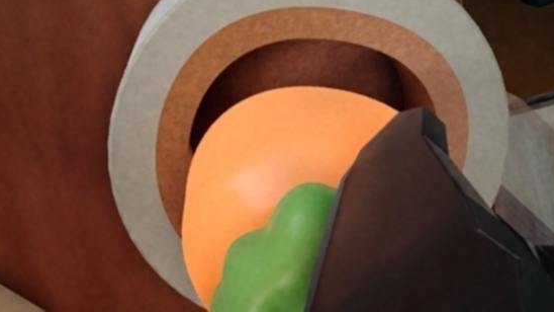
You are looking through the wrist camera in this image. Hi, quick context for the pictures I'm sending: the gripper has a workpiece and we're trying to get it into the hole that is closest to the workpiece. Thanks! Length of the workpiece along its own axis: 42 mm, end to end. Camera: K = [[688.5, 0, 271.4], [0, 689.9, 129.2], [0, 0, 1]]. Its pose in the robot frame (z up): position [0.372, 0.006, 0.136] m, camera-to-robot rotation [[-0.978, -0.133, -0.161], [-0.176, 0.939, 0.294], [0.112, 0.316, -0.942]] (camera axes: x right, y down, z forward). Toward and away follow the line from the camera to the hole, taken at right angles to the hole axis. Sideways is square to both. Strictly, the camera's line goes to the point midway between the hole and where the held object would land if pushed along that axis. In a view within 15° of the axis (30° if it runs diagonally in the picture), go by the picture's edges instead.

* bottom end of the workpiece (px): (311, 199)
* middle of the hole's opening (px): (315, 157)
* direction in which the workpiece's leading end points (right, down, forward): [-0.02, -0.32, 0.95]
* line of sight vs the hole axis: 23°
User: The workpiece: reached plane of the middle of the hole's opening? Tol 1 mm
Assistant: no
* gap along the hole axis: 8.4 mm
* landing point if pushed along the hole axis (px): (303, 178)
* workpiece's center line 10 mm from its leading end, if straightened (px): (323, 228)
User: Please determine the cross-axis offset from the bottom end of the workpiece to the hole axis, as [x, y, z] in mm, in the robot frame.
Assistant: [-1.3, -3.8, 0.0]
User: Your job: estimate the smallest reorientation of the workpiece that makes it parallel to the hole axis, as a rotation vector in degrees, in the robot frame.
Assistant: [1, -5, 0]
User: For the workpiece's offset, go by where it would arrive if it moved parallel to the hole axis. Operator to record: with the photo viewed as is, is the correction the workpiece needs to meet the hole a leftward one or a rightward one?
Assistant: Rightward
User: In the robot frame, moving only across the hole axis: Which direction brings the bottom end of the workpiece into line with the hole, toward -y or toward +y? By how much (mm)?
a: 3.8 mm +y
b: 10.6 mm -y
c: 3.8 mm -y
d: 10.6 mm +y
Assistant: c
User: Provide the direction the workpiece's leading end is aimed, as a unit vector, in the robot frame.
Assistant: [-0.09, -0.02, -1.00]
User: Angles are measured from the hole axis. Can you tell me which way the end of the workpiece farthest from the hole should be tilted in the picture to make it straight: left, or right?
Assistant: Right
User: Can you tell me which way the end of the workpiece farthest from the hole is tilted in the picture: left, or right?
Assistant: Left
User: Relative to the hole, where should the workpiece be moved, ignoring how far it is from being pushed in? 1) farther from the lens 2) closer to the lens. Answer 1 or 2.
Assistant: 2
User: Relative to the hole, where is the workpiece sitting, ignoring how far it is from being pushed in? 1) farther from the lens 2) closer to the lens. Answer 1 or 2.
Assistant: 1
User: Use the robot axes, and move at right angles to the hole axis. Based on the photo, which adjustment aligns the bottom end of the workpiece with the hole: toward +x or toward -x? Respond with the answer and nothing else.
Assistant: -x
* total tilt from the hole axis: 6°
